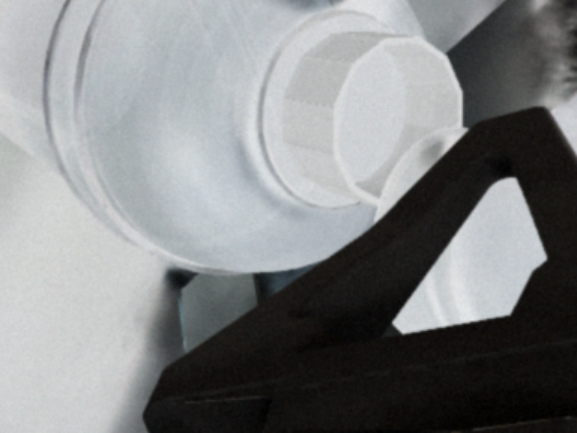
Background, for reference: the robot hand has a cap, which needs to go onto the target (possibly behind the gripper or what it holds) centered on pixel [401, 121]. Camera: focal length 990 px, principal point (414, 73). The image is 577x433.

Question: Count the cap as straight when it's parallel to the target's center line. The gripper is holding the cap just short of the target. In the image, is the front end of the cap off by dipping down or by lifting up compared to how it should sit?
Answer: down
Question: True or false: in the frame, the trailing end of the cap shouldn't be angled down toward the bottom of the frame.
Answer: False
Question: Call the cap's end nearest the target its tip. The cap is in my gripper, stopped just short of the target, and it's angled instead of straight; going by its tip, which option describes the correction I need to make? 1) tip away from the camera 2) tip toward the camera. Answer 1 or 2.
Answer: 1
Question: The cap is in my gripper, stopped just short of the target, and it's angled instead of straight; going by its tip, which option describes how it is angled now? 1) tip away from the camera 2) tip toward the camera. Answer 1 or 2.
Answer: 2
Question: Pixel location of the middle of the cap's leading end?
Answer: (450, 235)
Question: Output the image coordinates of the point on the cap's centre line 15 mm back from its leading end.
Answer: (510, 246)
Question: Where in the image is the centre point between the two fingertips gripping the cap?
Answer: (558, 208)
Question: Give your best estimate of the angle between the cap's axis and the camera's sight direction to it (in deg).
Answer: 49
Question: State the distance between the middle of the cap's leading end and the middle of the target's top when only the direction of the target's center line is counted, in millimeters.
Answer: 17.7
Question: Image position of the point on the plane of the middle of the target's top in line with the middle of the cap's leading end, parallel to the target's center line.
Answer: (392, 216)
